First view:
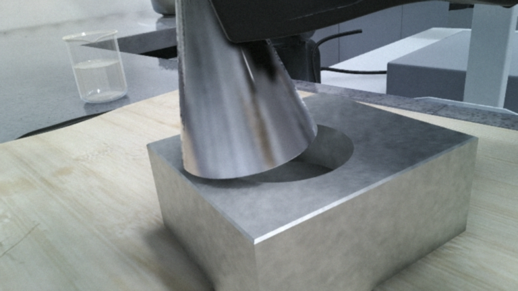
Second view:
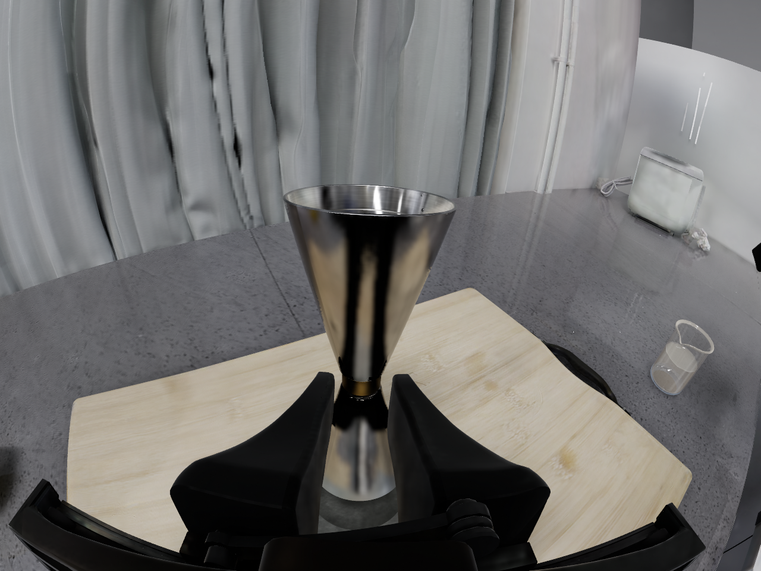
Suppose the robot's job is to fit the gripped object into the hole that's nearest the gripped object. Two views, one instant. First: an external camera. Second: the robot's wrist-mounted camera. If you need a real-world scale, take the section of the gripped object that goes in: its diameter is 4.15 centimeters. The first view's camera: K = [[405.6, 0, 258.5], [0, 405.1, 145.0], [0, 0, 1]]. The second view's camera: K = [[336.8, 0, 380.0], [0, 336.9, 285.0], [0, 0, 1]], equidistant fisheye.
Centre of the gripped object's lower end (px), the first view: (248, 141)
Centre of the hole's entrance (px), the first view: (281, 147)
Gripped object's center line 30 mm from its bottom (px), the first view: (221, 43)
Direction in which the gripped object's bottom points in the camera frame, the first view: [0.23, 0.88, 0.42]
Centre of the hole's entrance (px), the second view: (356, 485)
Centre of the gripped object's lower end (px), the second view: (358, 462)
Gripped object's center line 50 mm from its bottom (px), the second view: (361, 380)
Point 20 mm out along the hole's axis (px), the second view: (356, 466)
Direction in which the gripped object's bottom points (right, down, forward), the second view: [-0.06, 0.91, 0.41]
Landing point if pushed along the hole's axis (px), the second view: (358, 465)
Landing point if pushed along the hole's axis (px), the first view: (250, 153)

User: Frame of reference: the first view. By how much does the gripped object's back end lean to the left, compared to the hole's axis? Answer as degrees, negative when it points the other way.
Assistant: 8

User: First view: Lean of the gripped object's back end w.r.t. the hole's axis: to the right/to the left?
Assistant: Left

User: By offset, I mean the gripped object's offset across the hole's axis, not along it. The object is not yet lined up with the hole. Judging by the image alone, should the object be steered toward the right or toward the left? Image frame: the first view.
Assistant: Toward the right

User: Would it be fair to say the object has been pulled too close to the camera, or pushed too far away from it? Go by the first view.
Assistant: pulled

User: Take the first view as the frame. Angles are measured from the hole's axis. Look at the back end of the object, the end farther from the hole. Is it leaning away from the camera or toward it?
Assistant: Toward it
